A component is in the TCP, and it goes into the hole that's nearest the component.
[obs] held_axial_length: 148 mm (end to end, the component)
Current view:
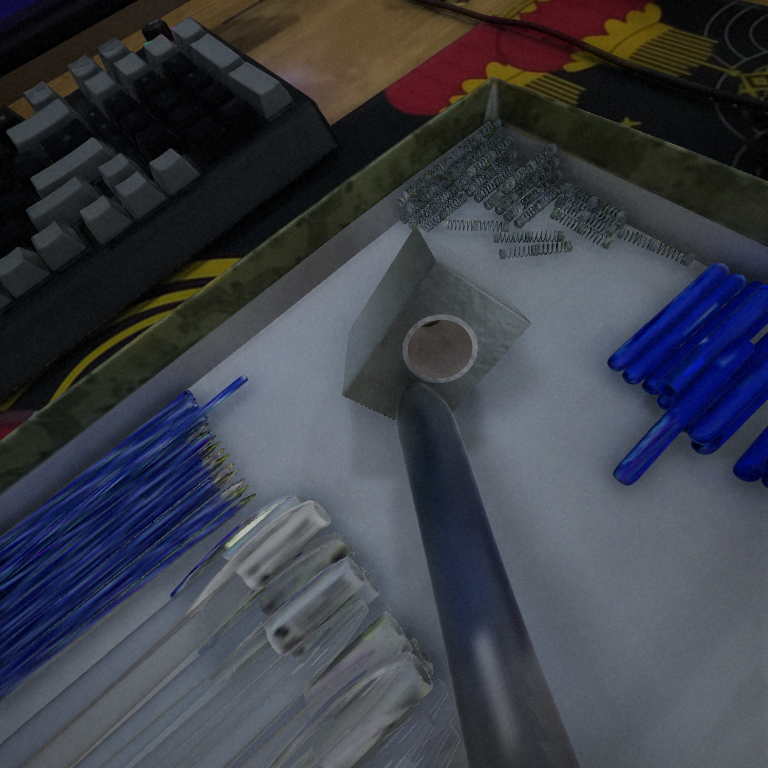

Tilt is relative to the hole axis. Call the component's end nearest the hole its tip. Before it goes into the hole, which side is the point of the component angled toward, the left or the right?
It's angled toward the left.

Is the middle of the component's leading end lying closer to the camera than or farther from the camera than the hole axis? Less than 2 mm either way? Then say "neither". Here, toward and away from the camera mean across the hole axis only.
farther

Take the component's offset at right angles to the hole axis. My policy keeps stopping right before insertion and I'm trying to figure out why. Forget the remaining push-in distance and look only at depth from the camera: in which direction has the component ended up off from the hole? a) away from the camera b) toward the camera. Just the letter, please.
a

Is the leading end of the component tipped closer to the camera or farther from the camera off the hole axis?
closer

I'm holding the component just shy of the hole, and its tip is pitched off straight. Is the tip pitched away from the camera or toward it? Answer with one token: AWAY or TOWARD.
TOWARD
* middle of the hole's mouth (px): (440, 350)
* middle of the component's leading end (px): (415, 391)
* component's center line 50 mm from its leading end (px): (478, 606)
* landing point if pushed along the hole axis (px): (414, 384)
